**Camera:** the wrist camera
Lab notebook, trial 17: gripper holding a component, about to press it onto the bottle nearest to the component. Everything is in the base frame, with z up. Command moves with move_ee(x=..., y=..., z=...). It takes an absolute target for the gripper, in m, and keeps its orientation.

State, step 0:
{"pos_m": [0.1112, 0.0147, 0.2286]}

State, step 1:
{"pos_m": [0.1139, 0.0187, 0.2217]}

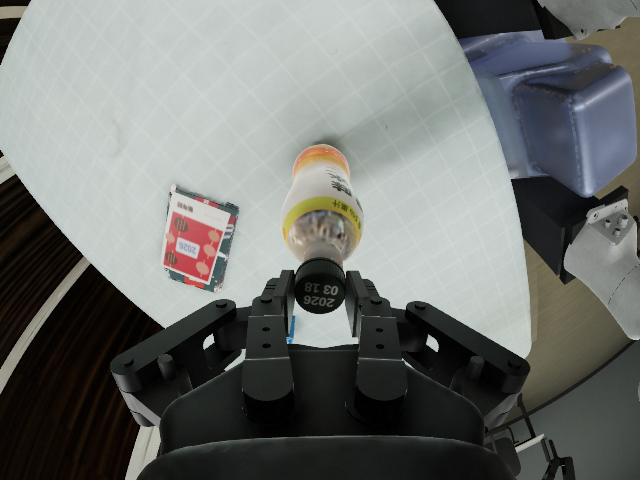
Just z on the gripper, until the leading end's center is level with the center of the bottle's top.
move_ee(x=0.1139, y=0.0187, z=0.2164)
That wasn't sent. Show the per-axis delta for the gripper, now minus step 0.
[0.0027, 0.0040, -0.0069]
